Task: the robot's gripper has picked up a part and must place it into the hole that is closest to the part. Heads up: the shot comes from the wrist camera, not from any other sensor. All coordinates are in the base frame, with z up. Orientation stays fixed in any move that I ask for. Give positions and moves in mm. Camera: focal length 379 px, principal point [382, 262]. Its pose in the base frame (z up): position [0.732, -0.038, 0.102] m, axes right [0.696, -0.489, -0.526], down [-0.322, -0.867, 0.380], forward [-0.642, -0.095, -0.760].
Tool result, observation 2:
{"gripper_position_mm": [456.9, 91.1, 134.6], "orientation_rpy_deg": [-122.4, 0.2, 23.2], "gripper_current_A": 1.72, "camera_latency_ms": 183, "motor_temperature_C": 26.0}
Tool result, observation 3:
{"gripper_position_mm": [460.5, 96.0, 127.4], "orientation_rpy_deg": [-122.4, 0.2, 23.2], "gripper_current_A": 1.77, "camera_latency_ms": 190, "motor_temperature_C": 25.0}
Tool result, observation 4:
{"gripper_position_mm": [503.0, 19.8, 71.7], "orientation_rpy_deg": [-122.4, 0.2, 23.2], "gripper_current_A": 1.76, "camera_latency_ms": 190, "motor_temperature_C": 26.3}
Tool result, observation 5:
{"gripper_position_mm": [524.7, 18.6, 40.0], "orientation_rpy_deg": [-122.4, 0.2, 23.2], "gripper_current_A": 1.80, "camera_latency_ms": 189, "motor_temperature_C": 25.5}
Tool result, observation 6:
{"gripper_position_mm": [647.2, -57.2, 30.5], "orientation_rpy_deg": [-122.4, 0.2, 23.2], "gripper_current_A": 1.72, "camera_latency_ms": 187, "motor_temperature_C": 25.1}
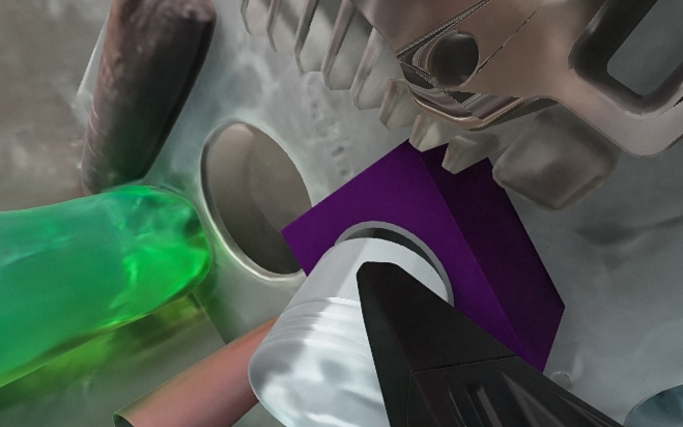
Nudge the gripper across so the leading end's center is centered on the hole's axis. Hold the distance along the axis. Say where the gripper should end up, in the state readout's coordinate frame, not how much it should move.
[642.5, -58.4, 30.5]
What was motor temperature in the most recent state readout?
25.1 C
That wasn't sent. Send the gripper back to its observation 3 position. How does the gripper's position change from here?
[-186.7, 153.2, 96.9]
